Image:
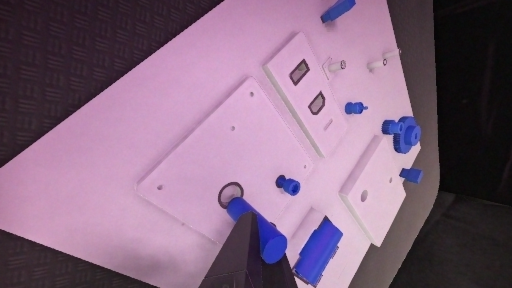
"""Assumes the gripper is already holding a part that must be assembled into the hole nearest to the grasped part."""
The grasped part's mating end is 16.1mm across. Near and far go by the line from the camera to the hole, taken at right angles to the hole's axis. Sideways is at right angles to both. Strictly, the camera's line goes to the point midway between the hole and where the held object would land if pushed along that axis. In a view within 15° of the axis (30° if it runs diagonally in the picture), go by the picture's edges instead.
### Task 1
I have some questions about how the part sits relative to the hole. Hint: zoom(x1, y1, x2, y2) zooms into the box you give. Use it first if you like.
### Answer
zoom(200, 180, 300, 280)
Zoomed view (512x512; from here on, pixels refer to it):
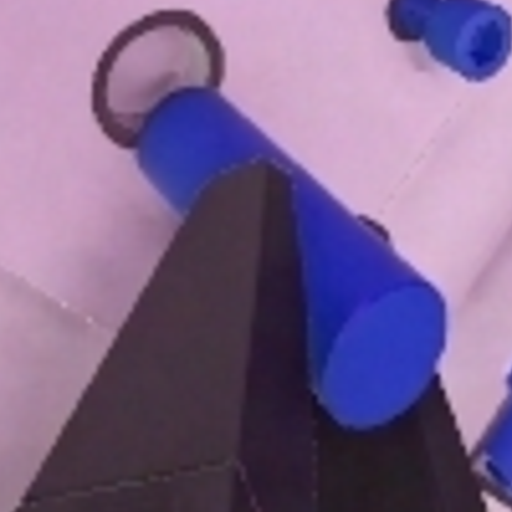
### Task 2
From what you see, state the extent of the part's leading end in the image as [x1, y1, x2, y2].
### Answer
[133, 83, 232, 187]
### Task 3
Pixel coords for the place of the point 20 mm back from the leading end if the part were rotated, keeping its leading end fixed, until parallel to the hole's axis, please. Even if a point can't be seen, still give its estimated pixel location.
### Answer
[249, 202]
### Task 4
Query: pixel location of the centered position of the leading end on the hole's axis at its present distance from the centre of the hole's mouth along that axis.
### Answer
[176, 97]
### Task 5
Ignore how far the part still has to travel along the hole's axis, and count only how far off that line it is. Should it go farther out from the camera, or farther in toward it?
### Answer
Farther in toward the camera, 5.7 mm.
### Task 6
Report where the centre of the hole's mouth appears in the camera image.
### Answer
[160, 81]
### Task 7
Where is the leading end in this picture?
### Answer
[184, 135]
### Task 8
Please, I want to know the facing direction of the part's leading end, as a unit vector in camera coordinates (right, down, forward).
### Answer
[-0.52, -0.16, 0.84]
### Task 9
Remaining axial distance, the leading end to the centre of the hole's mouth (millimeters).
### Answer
6.2 mm
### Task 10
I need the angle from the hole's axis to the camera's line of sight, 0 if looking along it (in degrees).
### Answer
33 degrees
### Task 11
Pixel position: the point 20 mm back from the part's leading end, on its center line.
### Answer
[250, 205]
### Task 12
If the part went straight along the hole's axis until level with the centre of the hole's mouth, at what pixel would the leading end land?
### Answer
[167, 118]
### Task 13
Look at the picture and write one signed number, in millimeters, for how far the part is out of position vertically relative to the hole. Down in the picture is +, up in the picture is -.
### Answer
+3.1 mm
